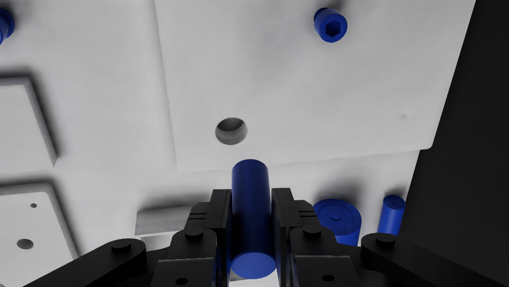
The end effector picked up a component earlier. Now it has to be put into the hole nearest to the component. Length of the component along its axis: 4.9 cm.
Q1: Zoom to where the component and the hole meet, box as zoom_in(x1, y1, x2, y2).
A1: zoom_in(110, 27, 370, 287)
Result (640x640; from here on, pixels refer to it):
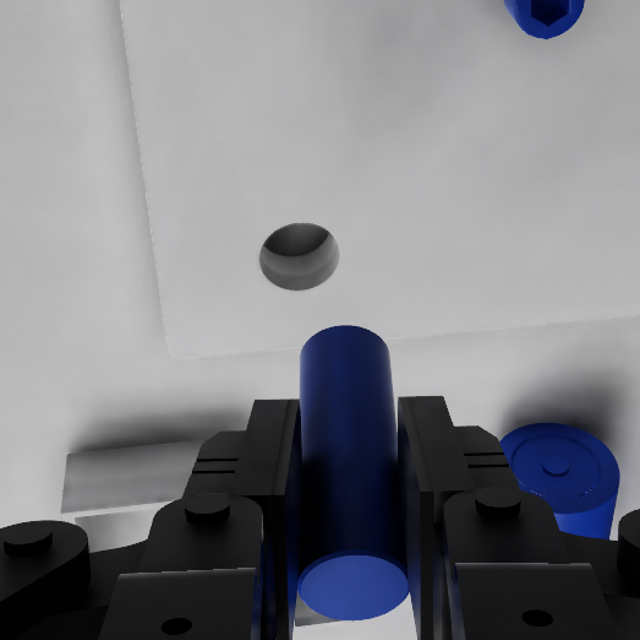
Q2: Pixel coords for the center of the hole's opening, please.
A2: x=300, y=257
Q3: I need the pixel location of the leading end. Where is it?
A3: x=344, y=358
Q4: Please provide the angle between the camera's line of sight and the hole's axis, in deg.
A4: 34
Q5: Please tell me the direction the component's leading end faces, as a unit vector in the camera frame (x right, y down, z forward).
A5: [-0.04, -0.61, 0.79]
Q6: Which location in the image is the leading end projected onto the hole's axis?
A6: x=324, y=382
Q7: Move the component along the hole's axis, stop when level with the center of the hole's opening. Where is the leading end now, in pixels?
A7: x=317, y=235
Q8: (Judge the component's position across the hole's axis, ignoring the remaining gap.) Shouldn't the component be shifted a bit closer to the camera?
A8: No
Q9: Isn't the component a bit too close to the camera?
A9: Yes
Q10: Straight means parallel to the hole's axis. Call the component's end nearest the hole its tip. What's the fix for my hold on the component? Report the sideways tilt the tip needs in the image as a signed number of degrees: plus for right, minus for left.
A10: -7°
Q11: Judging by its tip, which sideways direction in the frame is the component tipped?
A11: Right
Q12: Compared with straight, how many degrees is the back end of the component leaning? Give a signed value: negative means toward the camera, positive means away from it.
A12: +2°
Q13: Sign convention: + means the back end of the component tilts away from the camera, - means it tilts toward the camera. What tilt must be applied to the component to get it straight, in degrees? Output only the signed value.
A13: -2
